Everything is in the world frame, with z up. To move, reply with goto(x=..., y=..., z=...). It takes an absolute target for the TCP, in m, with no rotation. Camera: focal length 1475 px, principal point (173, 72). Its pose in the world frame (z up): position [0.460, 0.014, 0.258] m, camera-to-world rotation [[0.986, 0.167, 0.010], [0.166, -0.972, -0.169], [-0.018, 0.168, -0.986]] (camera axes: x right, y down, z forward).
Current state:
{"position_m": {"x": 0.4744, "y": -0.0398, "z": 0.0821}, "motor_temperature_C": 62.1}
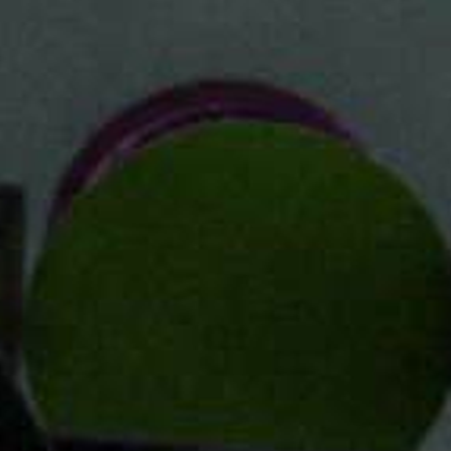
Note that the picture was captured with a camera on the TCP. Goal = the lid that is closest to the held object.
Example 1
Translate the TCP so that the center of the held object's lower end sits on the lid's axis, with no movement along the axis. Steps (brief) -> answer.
Now at {"x": 0.4744, "y": -0.0398, "z": 0.0821}
Move by {"x": -0.0003, "y": -0.0028, "z": 0.0000}
x: 0.4744 - 0.0003 = 0.4741
y: -0.0398 - 0.0028 = -0.0426
z: 0.0821 + 0.0000 = 0.0821
So: goto(x=0.4741, y=-0.0426, z=0.0821)
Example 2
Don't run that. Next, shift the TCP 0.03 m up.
goto(x=0.4744, y=-0.0398, z=0.1121)
